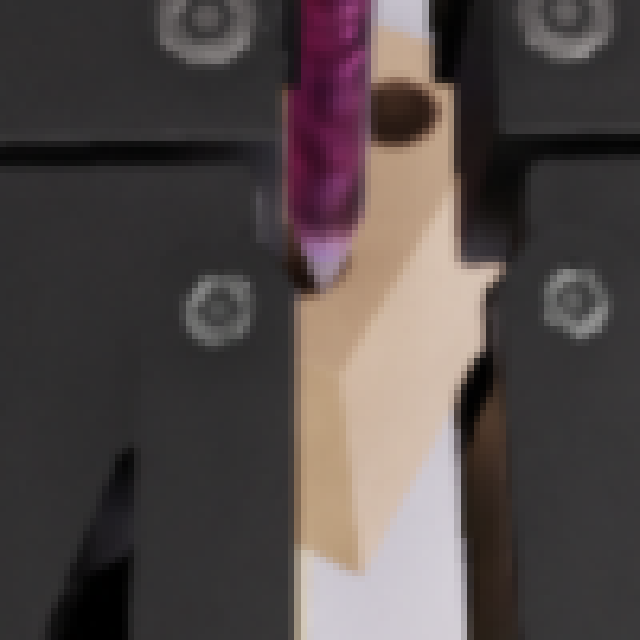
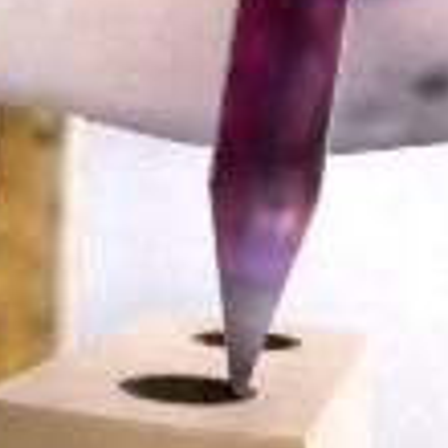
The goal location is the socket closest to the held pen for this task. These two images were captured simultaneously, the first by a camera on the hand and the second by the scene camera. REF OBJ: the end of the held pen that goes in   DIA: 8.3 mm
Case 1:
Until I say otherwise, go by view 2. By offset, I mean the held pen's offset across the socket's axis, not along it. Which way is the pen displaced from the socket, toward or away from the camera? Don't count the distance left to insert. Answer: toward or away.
toward
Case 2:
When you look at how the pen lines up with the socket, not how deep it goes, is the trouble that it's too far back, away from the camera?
No
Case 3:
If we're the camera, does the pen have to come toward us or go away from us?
away from us
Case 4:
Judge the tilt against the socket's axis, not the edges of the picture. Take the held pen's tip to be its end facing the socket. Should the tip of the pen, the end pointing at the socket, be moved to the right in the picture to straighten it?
Yes
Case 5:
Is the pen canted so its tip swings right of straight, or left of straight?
Left
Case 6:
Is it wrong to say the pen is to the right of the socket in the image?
No
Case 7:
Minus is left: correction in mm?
-3.7 mm
